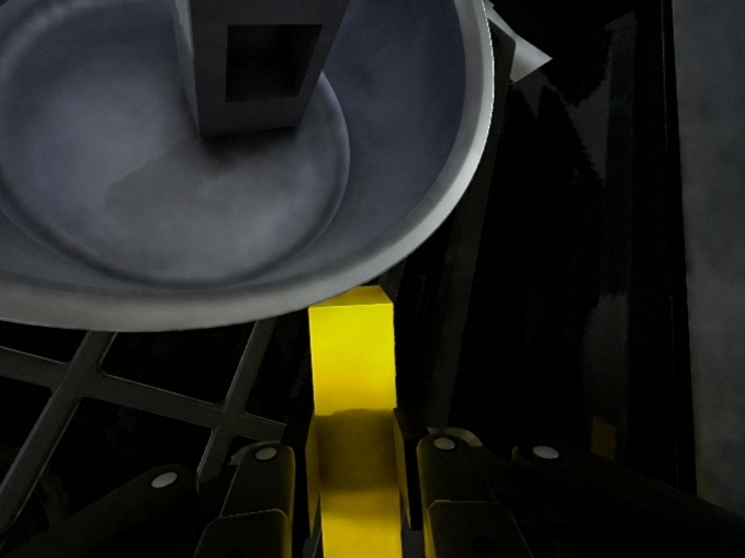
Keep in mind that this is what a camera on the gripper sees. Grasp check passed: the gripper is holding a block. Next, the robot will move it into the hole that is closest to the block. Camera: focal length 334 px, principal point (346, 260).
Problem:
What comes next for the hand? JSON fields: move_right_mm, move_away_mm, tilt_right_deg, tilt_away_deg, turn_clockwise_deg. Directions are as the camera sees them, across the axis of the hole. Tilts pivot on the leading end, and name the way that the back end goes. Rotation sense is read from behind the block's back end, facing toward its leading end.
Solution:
{"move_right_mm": 0.1, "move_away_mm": -3.0, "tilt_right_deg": 16, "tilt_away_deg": -10, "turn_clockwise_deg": 22}
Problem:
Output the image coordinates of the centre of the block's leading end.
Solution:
(348, 294)
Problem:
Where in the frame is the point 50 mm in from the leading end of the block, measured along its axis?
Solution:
(356, 442)
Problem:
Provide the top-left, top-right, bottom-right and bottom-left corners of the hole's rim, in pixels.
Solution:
(227, 24), (323, 24), (298, 95), (225, 102)
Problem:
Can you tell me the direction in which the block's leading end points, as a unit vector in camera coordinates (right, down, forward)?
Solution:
[-0.05, -0.99, -0.10]
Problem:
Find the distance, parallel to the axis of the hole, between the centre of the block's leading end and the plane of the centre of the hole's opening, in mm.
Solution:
78 mm
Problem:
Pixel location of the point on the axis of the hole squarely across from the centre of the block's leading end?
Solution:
(349, 295)
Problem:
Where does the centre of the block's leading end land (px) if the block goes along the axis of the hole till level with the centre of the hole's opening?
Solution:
(271, 72)
